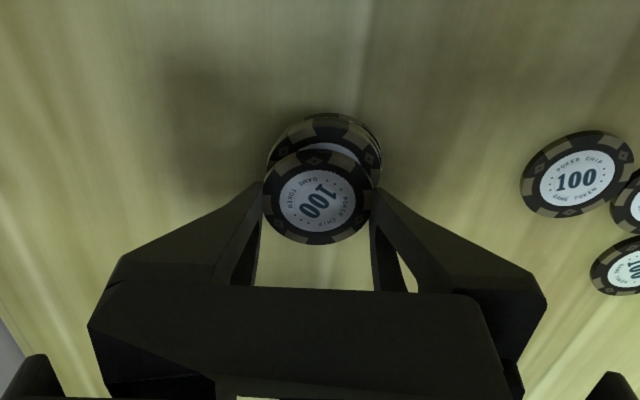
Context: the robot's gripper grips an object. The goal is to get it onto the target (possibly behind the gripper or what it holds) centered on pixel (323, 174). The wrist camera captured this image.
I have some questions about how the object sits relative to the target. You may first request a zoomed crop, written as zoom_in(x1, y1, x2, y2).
zoom_in(210, 70, 430, 290)
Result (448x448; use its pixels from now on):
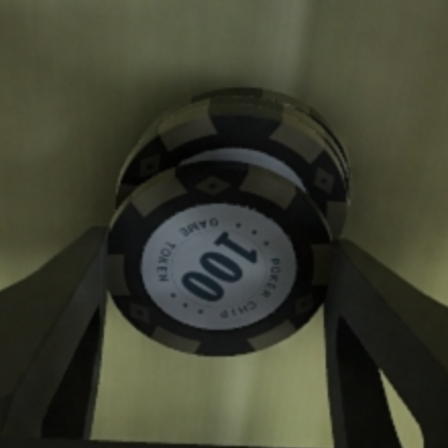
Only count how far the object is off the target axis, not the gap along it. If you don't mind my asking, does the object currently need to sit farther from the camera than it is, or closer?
closer
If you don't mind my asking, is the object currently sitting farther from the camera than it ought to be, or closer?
farther
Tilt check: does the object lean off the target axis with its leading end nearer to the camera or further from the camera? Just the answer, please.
further
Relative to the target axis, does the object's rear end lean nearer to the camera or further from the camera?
nearer
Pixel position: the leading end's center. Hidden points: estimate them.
[218, 259]
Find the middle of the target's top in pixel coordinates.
[231, 213]
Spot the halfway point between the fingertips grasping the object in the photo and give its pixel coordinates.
[218, 262]
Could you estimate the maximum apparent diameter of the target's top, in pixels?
232
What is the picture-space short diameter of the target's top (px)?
185
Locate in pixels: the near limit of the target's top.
[229, 112]
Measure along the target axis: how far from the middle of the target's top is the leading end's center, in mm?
2.9 mm
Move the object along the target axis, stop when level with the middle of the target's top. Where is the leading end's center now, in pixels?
[218, 248]
